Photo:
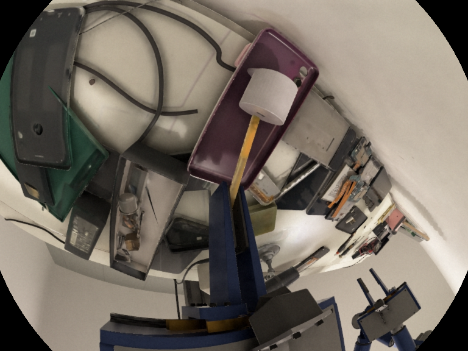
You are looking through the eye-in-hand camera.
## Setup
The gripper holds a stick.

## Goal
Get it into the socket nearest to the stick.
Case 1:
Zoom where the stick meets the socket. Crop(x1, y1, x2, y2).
crop(200, 80, 300, 180)
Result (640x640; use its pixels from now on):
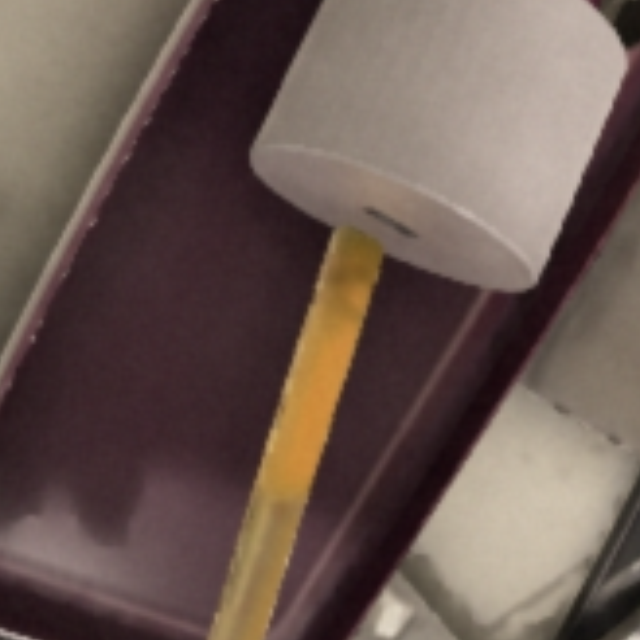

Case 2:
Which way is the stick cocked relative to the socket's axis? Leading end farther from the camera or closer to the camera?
farther

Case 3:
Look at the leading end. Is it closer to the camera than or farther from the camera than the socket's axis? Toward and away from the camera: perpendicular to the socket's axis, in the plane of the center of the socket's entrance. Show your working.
Leading end at [360, 233], socket at [391, 222]
Gap along the axis ≈ 1.5 mm
Pushed straight in, it lands at [365, 222]
Its miss has a component of 10.3 px farther from the camera
Scale that way ≈ 1.8 px/mm
Offset = 10.3 / 1.8 = 5.7 mm
Answer: farther

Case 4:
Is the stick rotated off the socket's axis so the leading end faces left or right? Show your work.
Leading end at [360, 233]
50 mm back along its center line: [241, 618]
If it were straight, that would be at [197, 597]
The difference has a component of 48.8 px right
At about 8.17 px/mm, that's 48.8 / 8.17 = 6.0 mm
Its back end leans asin(6.0 / 50) = 7° that way, so its leading end points left
Answer: left

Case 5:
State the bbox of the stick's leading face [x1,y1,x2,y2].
[333, 221, 388, 245]

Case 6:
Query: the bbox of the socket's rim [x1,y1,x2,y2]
[360, 208, 422, 237]

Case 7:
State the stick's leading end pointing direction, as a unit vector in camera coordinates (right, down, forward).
[0.30, -0.95, -0.03]

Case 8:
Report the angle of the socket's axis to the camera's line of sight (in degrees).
77
